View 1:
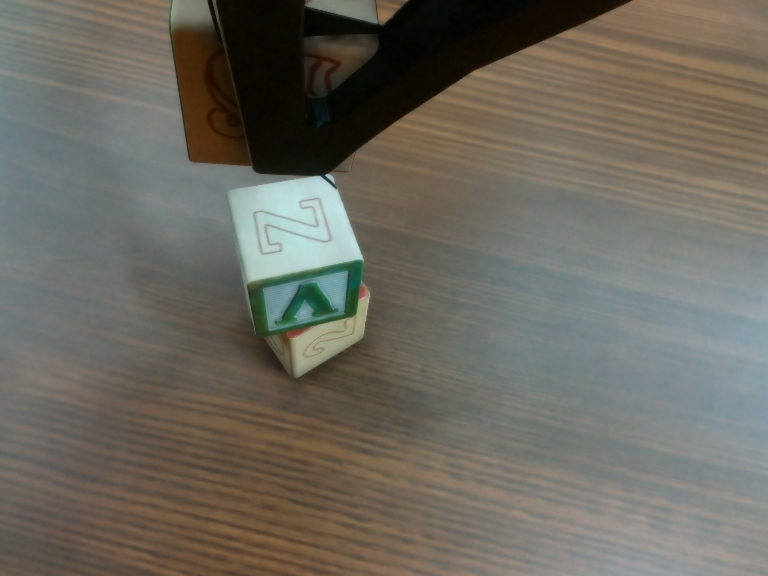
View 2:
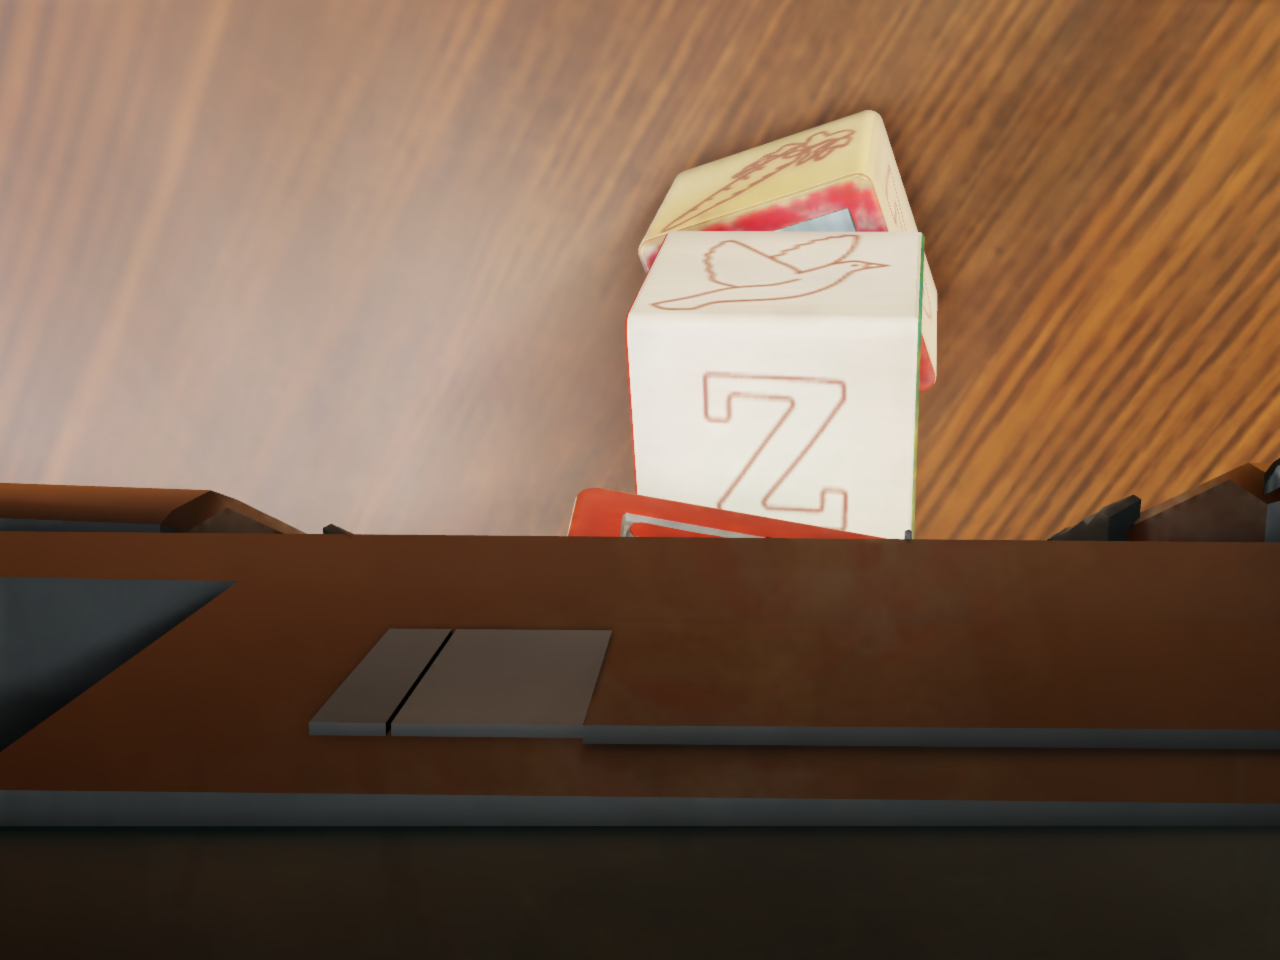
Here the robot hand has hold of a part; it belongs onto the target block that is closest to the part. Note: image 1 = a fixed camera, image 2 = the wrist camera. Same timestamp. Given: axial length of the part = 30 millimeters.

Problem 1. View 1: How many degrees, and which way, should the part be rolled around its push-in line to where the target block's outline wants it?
12° counterclockwise.

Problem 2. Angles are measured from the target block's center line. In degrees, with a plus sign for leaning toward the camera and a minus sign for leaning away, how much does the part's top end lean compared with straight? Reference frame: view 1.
+6°

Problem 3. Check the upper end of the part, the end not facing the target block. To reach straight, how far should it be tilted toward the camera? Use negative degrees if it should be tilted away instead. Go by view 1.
-6°

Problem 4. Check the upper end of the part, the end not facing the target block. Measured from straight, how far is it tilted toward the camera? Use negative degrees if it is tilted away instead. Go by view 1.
6°

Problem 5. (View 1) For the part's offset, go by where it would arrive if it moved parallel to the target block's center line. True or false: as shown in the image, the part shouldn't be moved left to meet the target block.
True

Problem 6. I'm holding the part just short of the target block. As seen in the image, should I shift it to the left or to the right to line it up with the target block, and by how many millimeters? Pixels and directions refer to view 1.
To the right, 3.0 mm

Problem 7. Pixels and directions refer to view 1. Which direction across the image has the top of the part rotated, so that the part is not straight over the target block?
Right
